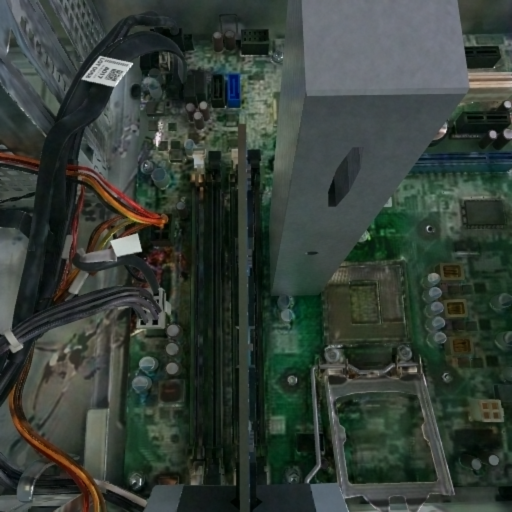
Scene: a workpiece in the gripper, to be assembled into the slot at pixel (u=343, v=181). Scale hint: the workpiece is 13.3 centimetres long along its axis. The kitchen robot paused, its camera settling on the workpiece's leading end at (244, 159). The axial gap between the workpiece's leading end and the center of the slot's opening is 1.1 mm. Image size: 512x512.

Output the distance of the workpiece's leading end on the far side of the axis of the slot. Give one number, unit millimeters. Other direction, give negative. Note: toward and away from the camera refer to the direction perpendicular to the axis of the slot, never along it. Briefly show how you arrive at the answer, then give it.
Leading end at (244, 159), slot at (343, 181)
Gap along the axis ≈ 1.1 mm
Pushed straight in, it lands at (244, 154)
Its miss has a component of 32.5 px to the near side
Scale that way ≈ 2.07 px/mm
Offset = 32.5 / 2.07 = 15.7 mm
So: -15.7

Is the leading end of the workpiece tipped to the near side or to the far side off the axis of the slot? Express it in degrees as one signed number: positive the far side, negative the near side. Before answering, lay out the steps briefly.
If it were straight, the workpiece would be seen about 64° from end-on
It's seen about 68° from end-on
Its back end leans 68 - 64 = 4° to the far side, so its leading end points to the near side
So: -4

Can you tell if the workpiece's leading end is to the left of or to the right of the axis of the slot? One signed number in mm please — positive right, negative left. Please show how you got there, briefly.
Leading end at (244, 159), slot at (343, 181)
Gap along the axis ≈ 1.1 mm
Pushed straight in, it lands at (244, 154)
Its miss has a component of 97.5 px left
Scale that way ≈ 4.95 px/mm
Offset = 97.5 / 4.95 = 19.7 mm
So: -19.7
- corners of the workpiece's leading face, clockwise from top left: (237, 123), (246, 123), (248, 185), (242, 185)
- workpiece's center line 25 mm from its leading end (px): (245, 291)
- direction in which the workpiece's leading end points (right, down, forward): [-0.01, -0.98, 0.18]
